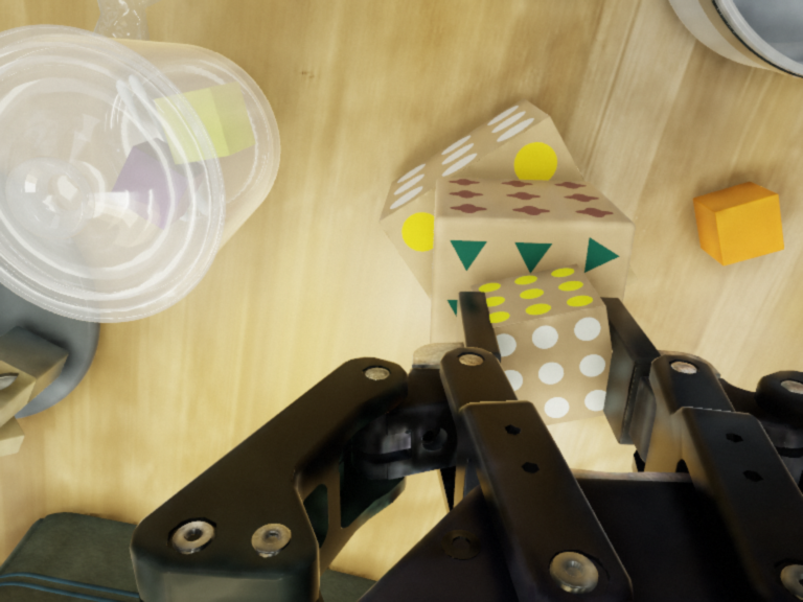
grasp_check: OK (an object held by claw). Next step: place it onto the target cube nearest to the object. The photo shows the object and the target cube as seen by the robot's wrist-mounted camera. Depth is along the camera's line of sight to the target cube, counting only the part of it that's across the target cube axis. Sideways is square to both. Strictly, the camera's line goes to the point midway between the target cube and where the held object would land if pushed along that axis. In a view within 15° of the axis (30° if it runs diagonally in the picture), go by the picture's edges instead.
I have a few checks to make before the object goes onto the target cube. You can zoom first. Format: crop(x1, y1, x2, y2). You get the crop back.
crop(370, 110, 730, 470)
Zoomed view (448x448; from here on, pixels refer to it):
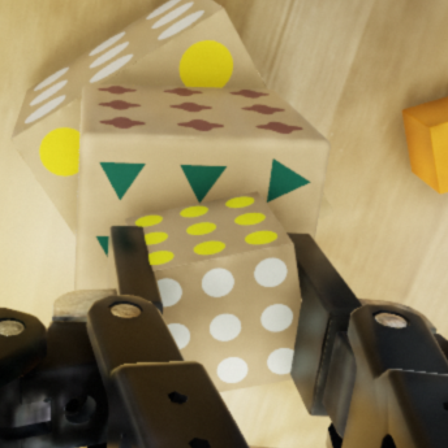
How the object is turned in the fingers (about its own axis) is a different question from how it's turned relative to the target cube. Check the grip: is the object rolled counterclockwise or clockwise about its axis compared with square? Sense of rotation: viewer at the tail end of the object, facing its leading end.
Counterclockwise
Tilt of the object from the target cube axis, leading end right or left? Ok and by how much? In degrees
Left, 1.1°
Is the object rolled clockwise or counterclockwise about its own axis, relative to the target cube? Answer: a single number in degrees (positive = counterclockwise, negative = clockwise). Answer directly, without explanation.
14.4
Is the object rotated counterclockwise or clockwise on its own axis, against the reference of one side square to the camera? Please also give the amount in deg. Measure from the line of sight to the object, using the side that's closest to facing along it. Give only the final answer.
Clockwise, 9.6°
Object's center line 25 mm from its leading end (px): [220, 316]
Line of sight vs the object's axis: 26.2°
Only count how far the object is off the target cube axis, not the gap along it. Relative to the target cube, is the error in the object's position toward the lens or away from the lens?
Away from the lens
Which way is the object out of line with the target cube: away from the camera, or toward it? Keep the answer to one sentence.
It is out of line away from the camera.
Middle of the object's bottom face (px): [200, 263]
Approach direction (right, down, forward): [0.06, -0.39, 0.92]
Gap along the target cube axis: 2 mm
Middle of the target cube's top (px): [194, 251]
